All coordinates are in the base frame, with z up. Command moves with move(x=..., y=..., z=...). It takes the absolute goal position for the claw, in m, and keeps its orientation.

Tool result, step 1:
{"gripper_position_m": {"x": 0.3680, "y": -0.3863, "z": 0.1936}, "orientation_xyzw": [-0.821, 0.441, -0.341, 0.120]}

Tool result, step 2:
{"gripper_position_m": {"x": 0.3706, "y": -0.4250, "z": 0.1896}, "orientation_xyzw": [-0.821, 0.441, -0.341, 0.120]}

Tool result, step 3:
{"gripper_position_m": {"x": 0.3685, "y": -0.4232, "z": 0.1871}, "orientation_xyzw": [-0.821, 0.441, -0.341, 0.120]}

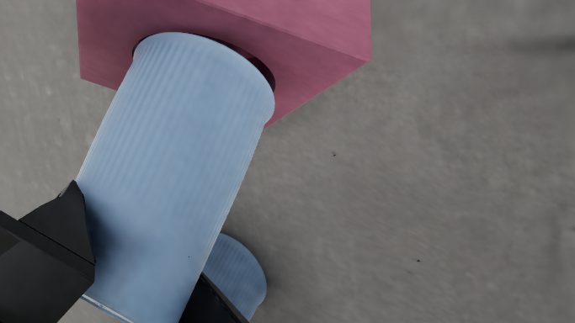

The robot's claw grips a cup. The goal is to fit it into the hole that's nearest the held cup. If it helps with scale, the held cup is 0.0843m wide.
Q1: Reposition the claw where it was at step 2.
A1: move(x=0.3706, y=-0.4250, z=0.1896)
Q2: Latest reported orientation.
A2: [-0.821, 0.441, -0.341, 0.120]
